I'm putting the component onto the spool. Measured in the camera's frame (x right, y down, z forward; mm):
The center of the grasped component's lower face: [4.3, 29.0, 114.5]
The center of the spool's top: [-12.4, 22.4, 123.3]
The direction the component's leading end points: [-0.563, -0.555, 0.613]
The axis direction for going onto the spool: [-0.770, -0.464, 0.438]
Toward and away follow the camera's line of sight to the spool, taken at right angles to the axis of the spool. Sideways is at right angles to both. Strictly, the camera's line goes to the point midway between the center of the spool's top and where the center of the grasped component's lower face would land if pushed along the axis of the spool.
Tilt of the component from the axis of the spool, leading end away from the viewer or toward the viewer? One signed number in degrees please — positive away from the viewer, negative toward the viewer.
10
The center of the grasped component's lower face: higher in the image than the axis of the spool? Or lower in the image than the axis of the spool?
Higher
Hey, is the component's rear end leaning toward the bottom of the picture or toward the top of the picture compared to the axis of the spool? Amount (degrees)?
Down, 13 degrees
